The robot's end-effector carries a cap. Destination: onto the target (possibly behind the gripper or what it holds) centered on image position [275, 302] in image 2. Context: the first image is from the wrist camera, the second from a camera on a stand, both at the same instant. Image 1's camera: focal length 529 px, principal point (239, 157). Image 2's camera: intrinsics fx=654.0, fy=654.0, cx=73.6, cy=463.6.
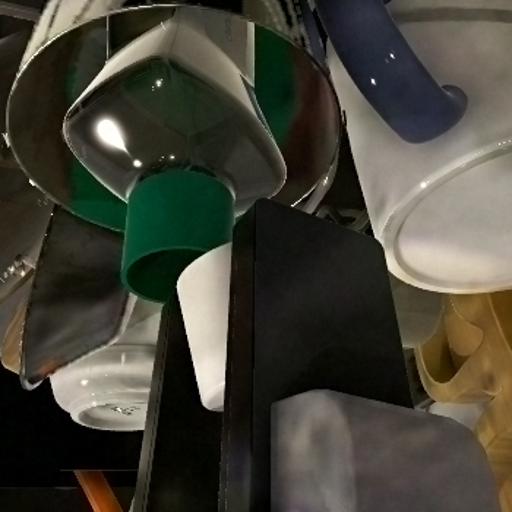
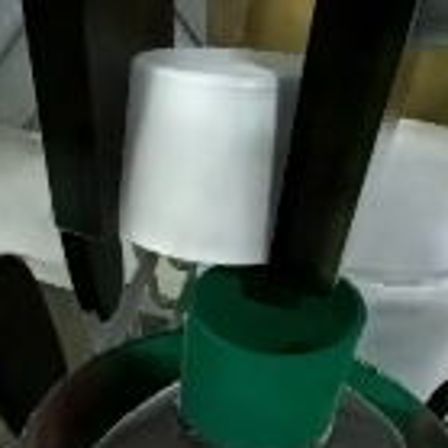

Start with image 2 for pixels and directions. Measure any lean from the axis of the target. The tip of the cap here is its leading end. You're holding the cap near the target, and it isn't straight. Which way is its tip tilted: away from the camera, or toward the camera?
toward
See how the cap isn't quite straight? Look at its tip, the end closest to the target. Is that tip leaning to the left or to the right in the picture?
Left
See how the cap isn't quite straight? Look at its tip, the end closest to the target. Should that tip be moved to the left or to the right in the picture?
Right
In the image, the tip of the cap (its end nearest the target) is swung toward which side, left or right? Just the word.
left
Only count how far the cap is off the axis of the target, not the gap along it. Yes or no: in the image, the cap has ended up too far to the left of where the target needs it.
Yes
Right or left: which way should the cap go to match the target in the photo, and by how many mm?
Right, 8.8 mm
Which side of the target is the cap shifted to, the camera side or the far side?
The far side, 9.8 mm.
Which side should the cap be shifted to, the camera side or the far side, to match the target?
The camera side, 9.8 mm.
